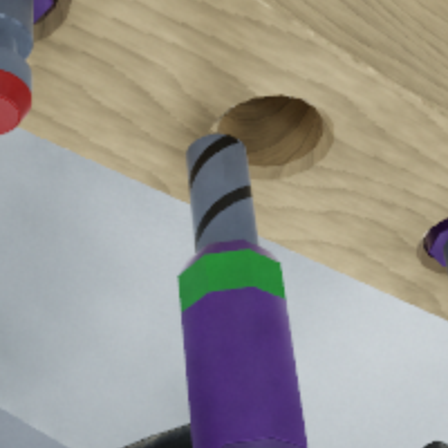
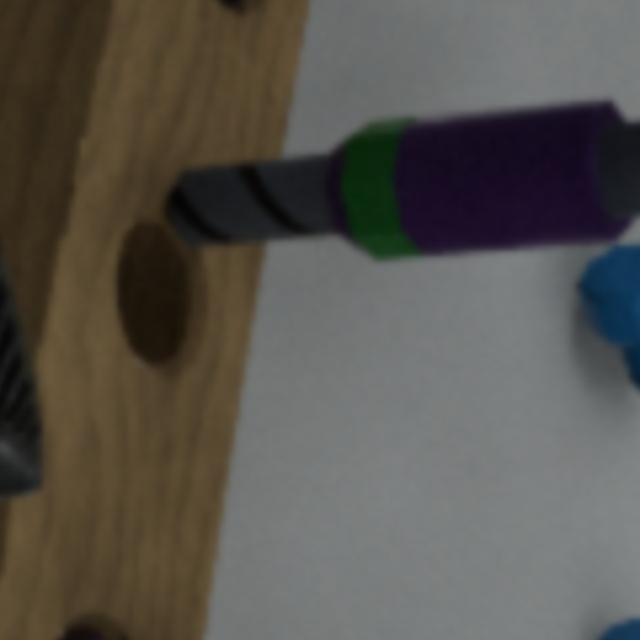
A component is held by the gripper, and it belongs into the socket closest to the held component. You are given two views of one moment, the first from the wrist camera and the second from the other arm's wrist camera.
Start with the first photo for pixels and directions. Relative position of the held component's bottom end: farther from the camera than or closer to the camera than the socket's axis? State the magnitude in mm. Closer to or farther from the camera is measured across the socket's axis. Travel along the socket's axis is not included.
Closer, 3 mm
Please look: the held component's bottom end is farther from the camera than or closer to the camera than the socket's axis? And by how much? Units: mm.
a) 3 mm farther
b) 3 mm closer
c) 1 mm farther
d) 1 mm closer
b
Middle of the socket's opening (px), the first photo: x=271, y=139
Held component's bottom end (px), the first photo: x=214, y=139
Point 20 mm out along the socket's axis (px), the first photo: x=285, y=244
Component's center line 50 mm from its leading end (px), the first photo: x=249, y=437
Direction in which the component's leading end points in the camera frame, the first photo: [-0.15, -0.81, 0.57]
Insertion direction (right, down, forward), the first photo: [-0.14, -0.81, 0.57]
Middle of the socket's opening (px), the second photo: x=163, y=292
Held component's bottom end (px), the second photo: x=169, y=210
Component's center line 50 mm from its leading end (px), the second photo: x=578, y=173
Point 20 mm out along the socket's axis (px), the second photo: x=316, y=277
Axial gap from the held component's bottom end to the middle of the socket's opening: 2 mm
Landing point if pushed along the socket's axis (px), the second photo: x=158, y=211
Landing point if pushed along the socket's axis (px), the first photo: x=213, y=131
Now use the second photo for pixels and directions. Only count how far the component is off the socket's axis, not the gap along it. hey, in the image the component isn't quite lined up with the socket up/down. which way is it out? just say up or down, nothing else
up
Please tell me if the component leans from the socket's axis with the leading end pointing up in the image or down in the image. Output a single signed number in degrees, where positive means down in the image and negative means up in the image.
-1
